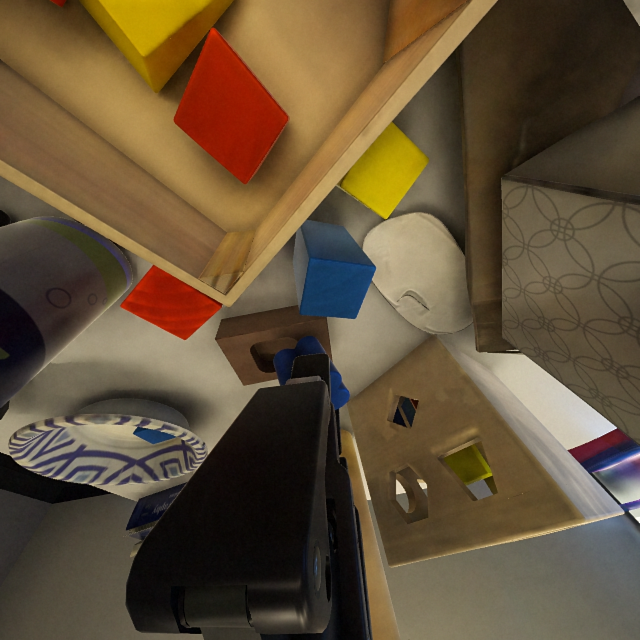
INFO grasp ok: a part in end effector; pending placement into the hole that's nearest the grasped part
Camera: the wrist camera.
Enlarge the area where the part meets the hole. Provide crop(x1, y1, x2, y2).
crop(240, 260, 410, 430)
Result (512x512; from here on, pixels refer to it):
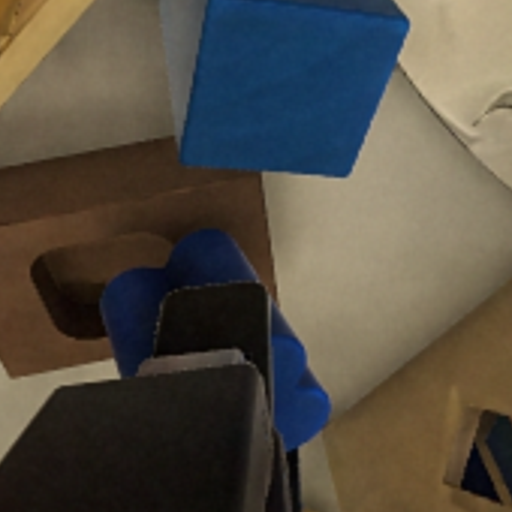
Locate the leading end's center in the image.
(184, 303)
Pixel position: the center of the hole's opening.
(113, 289)
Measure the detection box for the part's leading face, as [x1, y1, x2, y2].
[85, 214, 270, 384]
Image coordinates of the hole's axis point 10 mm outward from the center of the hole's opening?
(113, 319)
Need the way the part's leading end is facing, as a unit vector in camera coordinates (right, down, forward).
[-0.37, -0.43, 0.82]
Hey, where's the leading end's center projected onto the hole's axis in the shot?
(113, 323)
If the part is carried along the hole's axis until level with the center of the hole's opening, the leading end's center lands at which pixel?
(181, 270)
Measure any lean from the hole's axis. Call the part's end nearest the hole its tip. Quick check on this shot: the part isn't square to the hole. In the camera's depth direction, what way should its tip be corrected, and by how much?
Toward the camera, 12°
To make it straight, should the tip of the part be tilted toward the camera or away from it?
The tip should be tilted 12° toward the camera.
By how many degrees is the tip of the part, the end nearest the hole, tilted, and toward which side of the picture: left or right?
13° to the left
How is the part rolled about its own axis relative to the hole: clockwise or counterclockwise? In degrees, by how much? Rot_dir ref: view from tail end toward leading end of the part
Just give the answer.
12° counterclockwise
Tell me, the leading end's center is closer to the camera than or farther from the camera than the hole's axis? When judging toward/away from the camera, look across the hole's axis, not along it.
Closer
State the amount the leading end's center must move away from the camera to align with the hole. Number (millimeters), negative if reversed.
5.7
